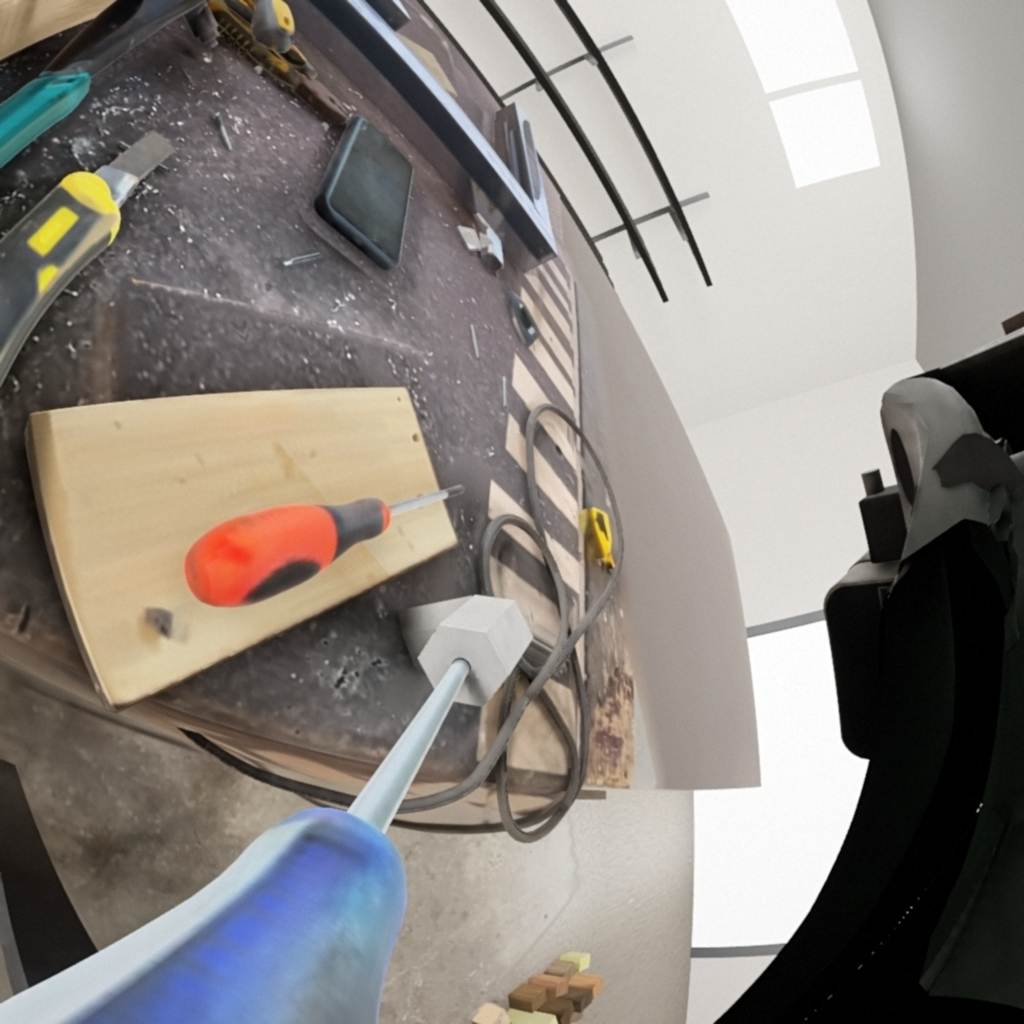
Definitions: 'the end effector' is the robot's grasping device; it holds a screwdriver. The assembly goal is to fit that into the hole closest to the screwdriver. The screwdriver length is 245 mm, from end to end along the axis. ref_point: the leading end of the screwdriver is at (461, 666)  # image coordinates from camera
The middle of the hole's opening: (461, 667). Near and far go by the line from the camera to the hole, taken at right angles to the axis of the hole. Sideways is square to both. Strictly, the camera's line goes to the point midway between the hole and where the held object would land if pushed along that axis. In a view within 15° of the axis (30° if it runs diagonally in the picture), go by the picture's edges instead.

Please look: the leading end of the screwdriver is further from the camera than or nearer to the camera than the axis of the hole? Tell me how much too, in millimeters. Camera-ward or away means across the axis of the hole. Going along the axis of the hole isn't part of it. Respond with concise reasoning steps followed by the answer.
Leading end at (461, 666), hole at (461, 667)
Gap along the axis ≈ 3.3 mm
Pushed straight in, it lands at (463, 663)
Its miss has a component of 4.1 px nearer to the camera
Scale that way ≈ 2.02 px/mm
Offset = 4.1 / 2.02 = 2.0 mm
Final answer: nearer, 2.0 mm
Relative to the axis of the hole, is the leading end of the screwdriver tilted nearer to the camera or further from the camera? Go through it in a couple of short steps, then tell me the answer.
If it were straight, the screwdriver would be seen about 32° from end-on
It's seen about 16° from end-on
Its tail end leans 32 - 16 = 16° nearer to the camera, so its leading end points further from the camera
Final answer: further
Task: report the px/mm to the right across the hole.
2.4
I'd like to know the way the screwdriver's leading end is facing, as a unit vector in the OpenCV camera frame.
[0.03, 0.06, 1.00]
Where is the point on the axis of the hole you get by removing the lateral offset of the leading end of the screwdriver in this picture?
(458, 670)
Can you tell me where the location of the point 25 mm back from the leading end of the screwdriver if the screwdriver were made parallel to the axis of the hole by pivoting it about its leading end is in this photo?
(437, 693)
